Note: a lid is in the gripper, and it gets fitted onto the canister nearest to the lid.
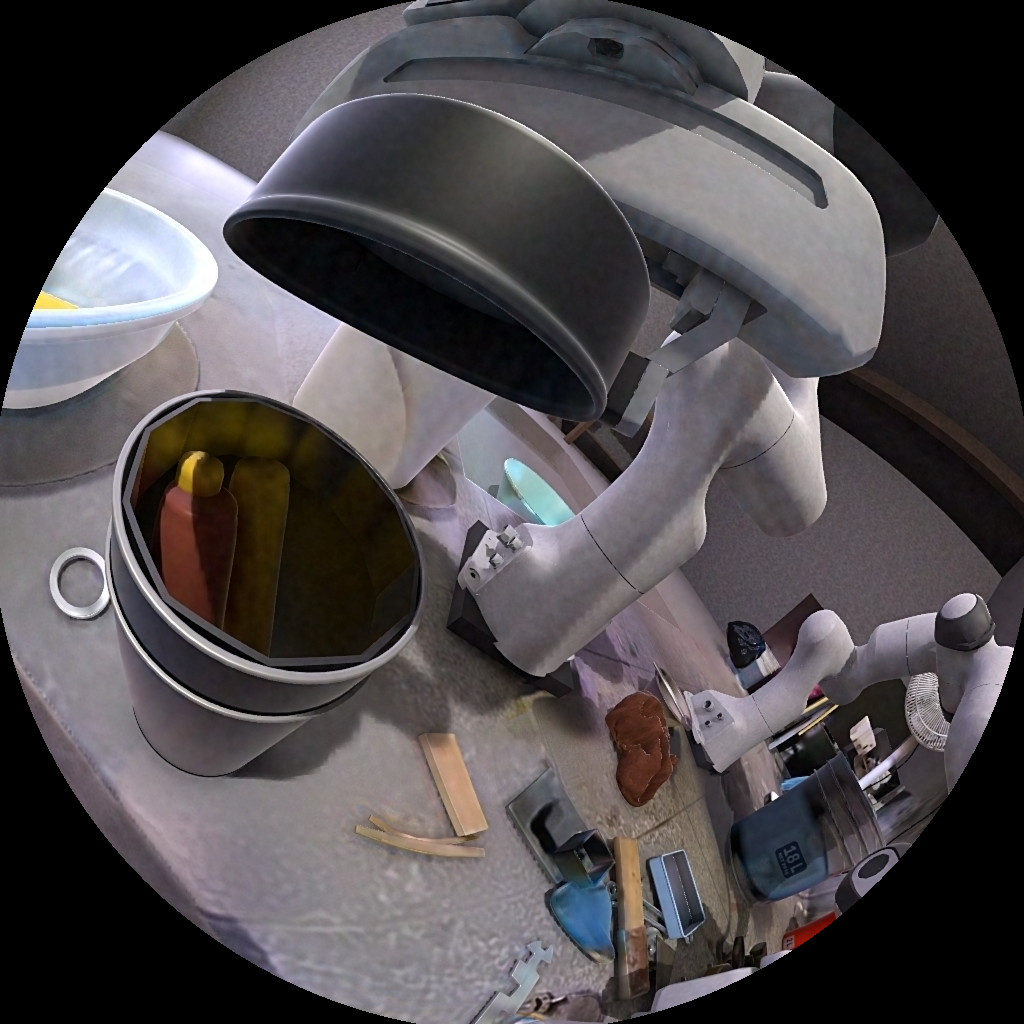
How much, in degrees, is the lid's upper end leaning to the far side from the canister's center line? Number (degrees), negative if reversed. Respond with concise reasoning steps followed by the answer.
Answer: If it were straight, the lid would be seen about 82° from end-on
It's seen about 99° from end-on
Its upper end leans 99 - 82 = 17° to the far side, so its lower end points to the near side
Final answer: 17

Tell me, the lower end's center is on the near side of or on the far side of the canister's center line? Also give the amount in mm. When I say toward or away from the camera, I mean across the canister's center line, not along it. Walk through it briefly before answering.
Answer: Lower end at (406, 330), canister at (290, 501)
Gap along the axis ≈ 42.3 mm
Pushed straight on, it lands at (300, 473)
Its miss has a component of 28.9 px to the far side
Scale that way ≈ 2.64 px/mm
Offset = 28.9 / 2.64 = 10.9 mm
Final answer: far side, 10.9 mm

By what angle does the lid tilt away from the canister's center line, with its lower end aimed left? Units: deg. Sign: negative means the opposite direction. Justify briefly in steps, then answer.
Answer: Lower end at (406, 330)
20 mm back along its center line: (455, 251)
If it were straight, that would be at (477, 257)
The difference has a component of 20.1 px left
At about 4.74 px/mm, that's 20.1 / 4.74 = 4.2 mm
Its upper end leans asin(4.2 / 20) = 12° that way, so its lower end points right
Final answer: -12

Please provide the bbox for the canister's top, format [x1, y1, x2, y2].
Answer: [113, 388, 430, 680]

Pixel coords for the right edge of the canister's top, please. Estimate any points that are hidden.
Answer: (431, 585)

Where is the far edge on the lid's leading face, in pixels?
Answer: (401, 351)
